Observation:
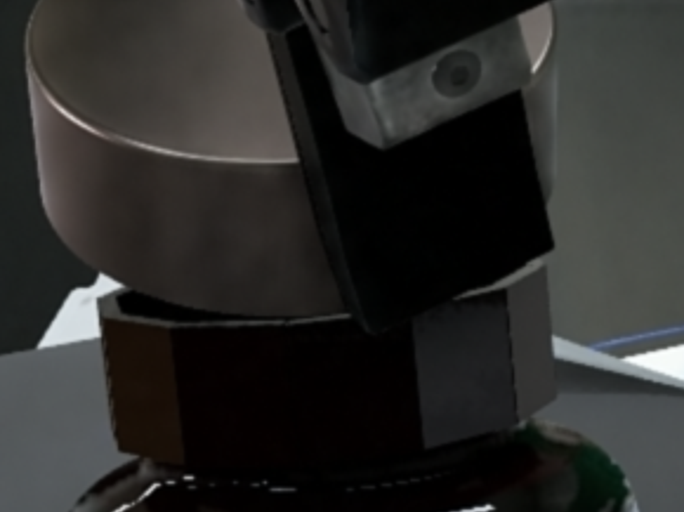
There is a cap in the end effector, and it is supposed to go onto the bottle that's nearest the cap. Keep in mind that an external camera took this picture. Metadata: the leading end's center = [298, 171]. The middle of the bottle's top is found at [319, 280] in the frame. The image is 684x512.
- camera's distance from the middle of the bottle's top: 35.2 cm
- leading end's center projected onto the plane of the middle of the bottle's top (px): [310, 281]
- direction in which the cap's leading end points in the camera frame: [0.02, 0.80, 0.60]
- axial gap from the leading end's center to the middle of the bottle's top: 11.9 mm
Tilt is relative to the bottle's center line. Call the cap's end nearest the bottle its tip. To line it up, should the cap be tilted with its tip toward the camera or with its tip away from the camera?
Tilt it 25° with its tip toward the camera.
